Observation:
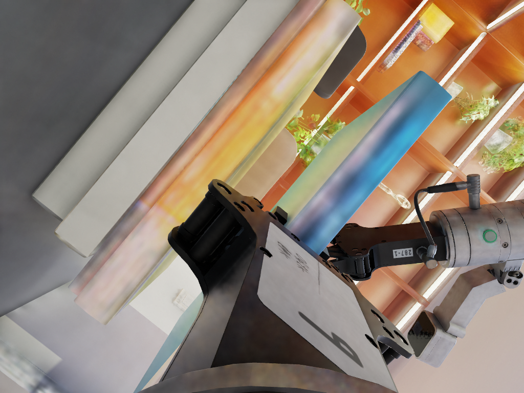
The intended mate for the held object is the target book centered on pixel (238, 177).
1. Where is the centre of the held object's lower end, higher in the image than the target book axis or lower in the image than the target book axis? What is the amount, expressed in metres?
lower, 0.024 m
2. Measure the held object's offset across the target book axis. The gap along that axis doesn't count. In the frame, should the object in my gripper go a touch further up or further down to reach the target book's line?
up
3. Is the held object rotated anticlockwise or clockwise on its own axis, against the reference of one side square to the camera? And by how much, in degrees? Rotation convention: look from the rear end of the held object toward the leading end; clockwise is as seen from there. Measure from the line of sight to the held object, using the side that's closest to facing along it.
anticlockwise, 5°
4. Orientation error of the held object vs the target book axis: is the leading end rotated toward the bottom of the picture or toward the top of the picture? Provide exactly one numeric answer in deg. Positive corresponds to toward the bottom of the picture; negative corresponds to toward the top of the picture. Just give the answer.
-1
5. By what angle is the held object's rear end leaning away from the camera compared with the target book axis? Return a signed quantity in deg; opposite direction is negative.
-1
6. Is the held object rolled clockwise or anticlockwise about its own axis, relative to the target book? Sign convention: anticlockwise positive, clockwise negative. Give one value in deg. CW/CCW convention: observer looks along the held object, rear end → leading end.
3
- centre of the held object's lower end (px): (258, 236)
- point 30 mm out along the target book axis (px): (269, 202)
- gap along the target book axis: 0.038 m
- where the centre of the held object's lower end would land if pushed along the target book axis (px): (216, 201)
